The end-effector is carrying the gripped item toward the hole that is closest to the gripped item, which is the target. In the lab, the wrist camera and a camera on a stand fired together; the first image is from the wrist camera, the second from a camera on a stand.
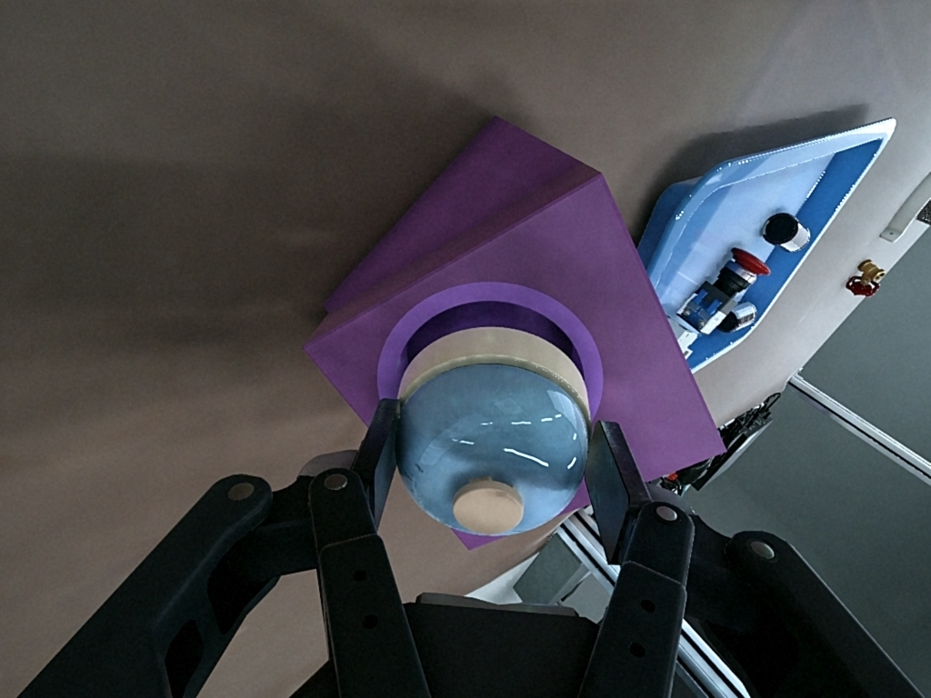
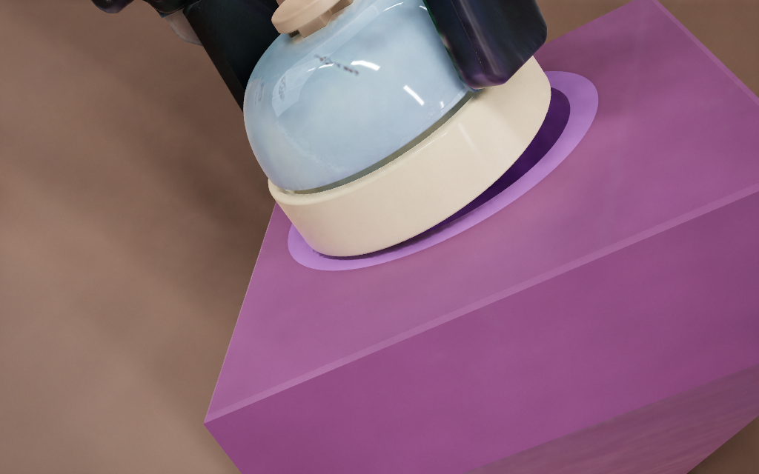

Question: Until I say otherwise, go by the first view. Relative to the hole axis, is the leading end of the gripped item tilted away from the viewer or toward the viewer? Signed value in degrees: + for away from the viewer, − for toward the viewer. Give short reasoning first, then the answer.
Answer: If it were straight, the gripped item would be seen about 34° from end-on
It's seen about 40° from end-on
Its back end leans 40 - 34 = 6° away from the viewer, so its leading end points toward the viewer
Answer: -6
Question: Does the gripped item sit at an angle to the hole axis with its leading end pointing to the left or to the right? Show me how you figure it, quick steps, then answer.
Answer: Leading end at [491, 406]
30 mm back along its center line: [489, 471]
If it were straight, that would be at [492, 462]
The difference has a component of 3.0 px to the left
At about 3.33 px/mm, that's 3.0 / 3.33 = 0.9 mm
Its back end leans asin(0.9 / 30) = 2° that way, so its leading end points to the right
Answer: right
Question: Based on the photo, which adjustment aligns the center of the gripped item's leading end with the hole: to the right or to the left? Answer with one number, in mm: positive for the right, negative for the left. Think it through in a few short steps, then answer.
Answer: Leading end at [491, 406], hole at [488, 389]
Gap along the axis ≈ 4.9 mm
Pushed straight in, it lands at [491, 399]
Its miss has a component of 2.8 px to the right
Scale that way ≈ 2.76 px/mm
Offset = 2.8 / 2.76 = 1.0 mm
Answer: -1.0
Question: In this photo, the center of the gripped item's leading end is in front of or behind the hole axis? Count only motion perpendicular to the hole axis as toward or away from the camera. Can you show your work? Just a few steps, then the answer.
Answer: The first view: leading end at [491, 406], hole at [488, 389]
The second view: leading end at [421, 155], hole at [435, 162]
Let g be the gap along the axis, d the offset away from the first view's camera, and s the offset to the right in the first view
s ≈ 1.0 mm
In the first view it looks 6.3 mm out along the axis: 0.52 g + 0.85 d = 6.3
In the second view it looks 3.1 mm out along the axis: 0.93 g - 0.28 d - 0.23 s = 3.1
Solving: g = 4.9 mm, d = 4.4 mm
Answer: behind
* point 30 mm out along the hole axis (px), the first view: [488, 440]
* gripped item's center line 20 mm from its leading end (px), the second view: [374, 87]
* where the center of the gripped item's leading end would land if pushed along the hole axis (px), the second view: [430, 172]
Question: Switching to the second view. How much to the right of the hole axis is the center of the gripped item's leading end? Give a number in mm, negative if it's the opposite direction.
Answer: -2.0
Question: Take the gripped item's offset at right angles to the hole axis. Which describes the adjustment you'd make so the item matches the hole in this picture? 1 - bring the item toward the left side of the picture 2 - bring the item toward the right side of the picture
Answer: 2
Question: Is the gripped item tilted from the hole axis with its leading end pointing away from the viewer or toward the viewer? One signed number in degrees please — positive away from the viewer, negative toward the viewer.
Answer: 4
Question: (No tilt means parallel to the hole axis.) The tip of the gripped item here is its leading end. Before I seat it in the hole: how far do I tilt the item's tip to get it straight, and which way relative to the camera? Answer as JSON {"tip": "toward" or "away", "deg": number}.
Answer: {"tip": "toward", "deg": 4}
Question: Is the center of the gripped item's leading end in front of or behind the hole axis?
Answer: in front
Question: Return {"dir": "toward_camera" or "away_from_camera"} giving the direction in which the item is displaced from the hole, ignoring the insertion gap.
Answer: {"dir": "toward_camera"}
